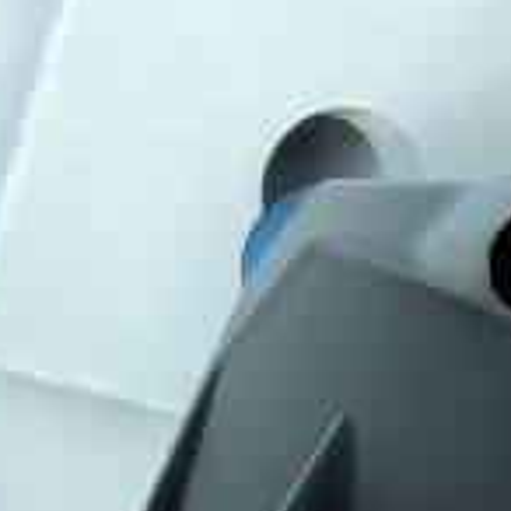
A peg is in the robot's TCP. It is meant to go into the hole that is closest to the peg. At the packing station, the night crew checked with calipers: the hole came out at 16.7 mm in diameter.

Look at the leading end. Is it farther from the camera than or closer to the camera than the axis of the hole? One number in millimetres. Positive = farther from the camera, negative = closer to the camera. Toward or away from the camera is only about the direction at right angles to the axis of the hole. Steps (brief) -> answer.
Leading end at (321, 266), hole at (347, 194)
Gap along the axis ≈ 1.2 mm
Pushed straight in, it lands at (317, 265)
Its miss has a component of 7.8 px closer to the camera
Scale that way ≈ 9.94 px/mm
Offset = 7.8 / 9.94 = 0.8 mm
Answer: -0.8
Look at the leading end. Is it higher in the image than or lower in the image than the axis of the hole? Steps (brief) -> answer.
Leading end at (321, 266), hole at (347, 194)
Gap along the axis ≈ 1.2 mm
Pushed straight in, it lands at (317, 265)
Its miss has a component of 76.2 px down in the image
Scale that way ≈ 10.34 px/mm
Offset = 76.2 / 10.34 = 7.4 mm
Answer: Lower
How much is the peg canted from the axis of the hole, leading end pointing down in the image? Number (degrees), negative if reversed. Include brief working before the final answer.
Leading end at (321, 266)
10 mm back along its center line: (349, 284)
If it were straight, that would be at (350, 280)
The difference has a component of 4.6 px down in the image
At about 11.73 px/mm, that's 4.6 / 11.73 = 0.4 mm
Its rear end leans asin(0.4 / 10) = 2° that way, so its leading end points up in the image
Answer: -2
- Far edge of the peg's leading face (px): (396, 288)
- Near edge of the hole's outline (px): (266, 168)
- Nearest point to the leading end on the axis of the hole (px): (351, 195)
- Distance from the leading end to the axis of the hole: 7.4 mm
